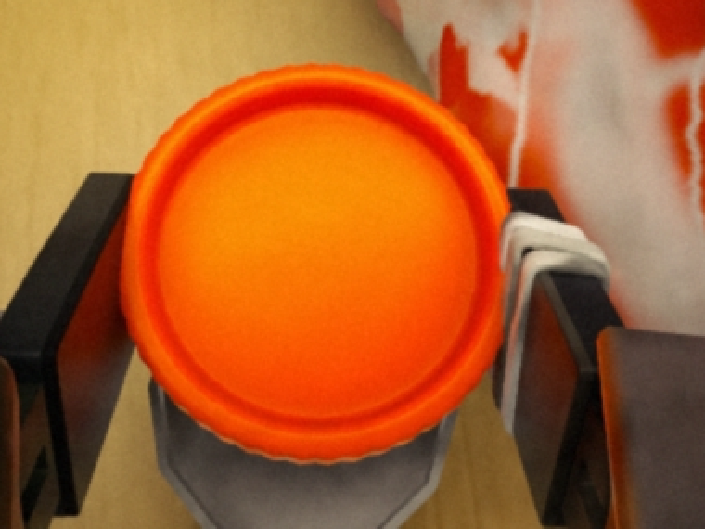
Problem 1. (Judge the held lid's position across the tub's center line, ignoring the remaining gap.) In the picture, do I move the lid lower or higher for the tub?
Move it lower in the picture.
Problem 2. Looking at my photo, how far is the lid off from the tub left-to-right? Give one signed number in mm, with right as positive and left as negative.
+1.9 mm
